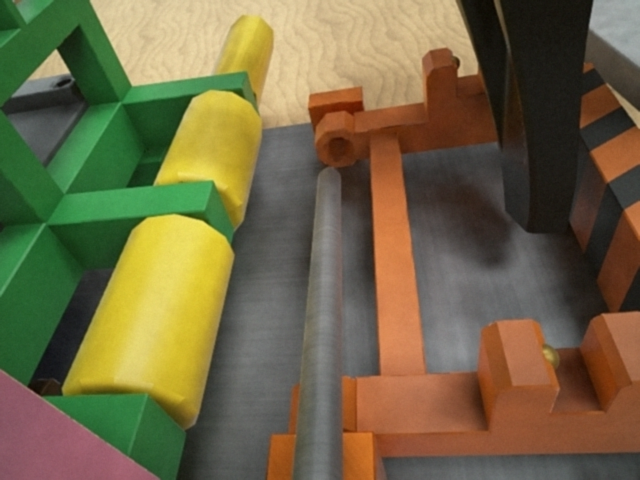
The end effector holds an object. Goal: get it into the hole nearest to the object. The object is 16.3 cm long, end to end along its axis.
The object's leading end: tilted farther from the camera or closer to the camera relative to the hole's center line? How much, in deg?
farther, 14.5°

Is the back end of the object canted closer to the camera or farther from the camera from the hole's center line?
closer
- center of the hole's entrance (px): [338, 149]
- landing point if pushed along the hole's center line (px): [330, 149]
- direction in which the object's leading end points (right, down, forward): [0.03, -0.54, 0.84]

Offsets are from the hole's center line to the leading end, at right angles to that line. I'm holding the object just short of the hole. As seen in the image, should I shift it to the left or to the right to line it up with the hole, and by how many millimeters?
To the right, 2 mm

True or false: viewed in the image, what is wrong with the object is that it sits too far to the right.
False
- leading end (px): [329, 170]
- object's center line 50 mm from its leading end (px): [325, 285]
